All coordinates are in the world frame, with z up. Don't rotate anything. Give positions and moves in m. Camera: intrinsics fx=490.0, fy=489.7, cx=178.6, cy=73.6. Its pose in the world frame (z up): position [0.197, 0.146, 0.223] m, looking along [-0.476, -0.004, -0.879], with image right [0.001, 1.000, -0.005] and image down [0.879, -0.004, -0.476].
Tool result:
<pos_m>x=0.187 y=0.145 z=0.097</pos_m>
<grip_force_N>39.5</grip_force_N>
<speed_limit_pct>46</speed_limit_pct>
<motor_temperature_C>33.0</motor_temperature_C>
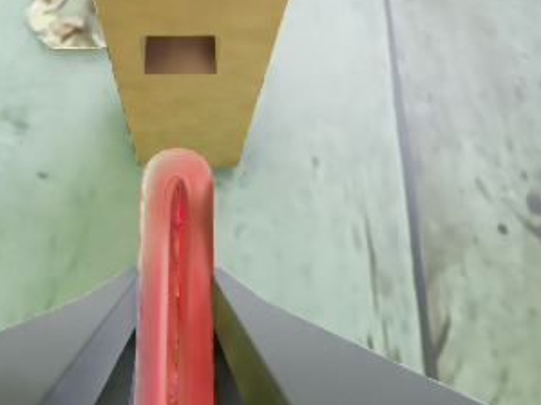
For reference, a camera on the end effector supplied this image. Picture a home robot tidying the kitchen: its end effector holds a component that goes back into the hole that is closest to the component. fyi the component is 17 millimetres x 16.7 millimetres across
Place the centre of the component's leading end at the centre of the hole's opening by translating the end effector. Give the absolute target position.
x=0.157 y=0.145 z=0.095
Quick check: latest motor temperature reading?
33.0 C
